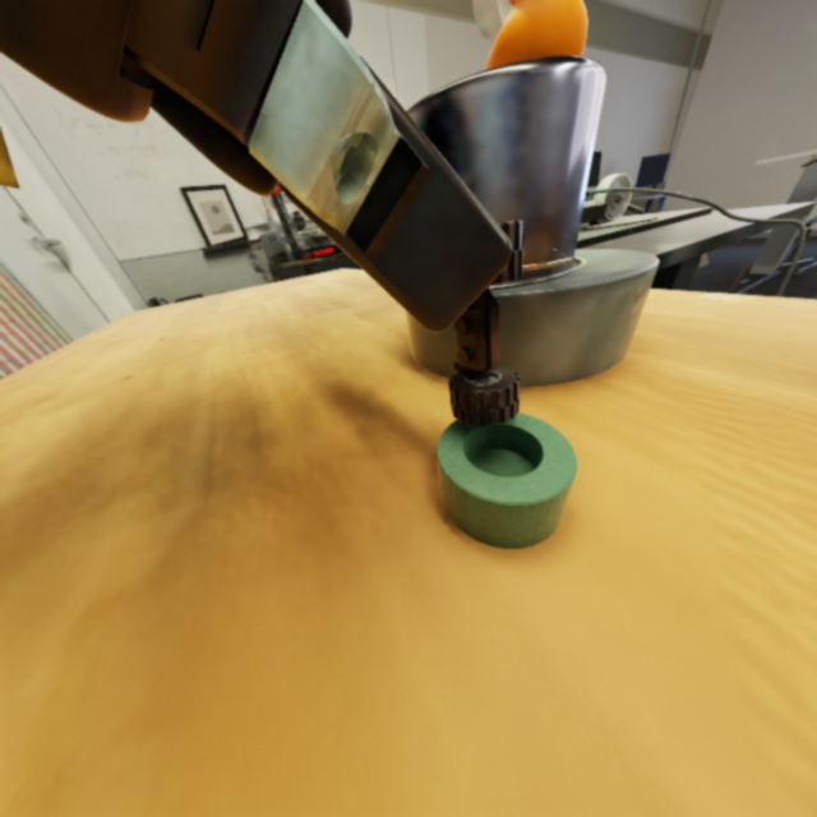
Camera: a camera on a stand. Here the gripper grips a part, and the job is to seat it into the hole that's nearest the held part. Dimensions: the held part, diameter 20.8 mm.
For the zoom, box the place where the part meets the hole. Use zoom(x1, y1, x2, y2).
zoom(330, 250, 600, 520)
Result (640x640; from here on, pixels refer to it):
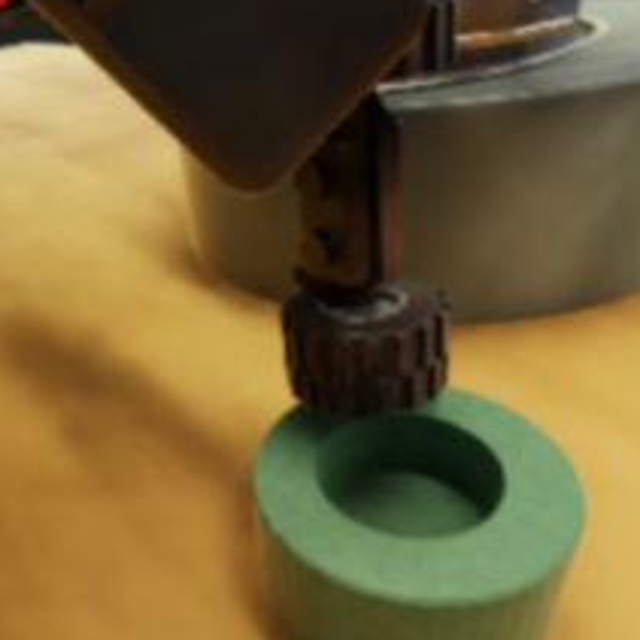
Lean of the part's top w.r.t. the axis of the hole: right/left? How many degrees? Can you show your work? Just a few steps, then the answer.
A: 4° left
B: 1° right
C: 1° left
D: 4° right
Leading end at x=365, y=379
30 mm back along its center line: x=353, y=150
If it were straight, that would be at x=372, y=153
The difference has a component of 19.3 px left
At about 9.42 px/mm, that's 19.3 / 9.42 = 2.0 mm
Its top leans asin(2.0 / 30) = 4° that way, so its leading end points right
Final answer: A
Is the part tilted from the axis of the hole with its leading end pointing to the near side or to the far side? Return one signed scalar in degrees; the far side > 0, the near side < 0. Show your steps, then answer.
If it were straight, the part would be seen about 55° from end-on
It's seen about 59° from end-on
Its top leans 59 - 55 = 4° to the far side, so its leading end points to the near side
Final answer: -4
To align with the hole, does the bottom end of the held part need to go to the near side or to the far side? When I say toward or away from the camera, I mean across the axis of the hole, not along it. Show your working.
Leading end at x=365, y=379, hole at x=405, y=468
Gap along the axis ≈ 4.4 mm
Pushed straight in, it lands at x=364, y=405
Its miss has a component of 59.6 px to the far side
Scale that way ≈ 4.94 px/mm
Offset = 59.6 / 4.94 = 12.1 mm
Final answer: Near side
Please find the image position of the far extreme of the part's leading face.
x=369, y=343
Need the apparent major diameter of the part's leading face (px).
160
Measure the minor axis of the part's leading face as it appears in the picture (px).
80
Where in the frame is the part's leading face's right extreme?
x=448, y=378
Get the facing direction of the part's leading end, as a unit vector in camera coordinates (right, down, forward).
[0.18, 0.86, 0.48]
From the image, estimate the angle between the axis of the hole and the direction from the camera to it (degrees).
47
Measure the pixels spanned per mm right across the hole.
8.7
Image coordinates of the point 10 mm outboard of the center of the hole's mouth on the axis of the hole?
x=411, y=402
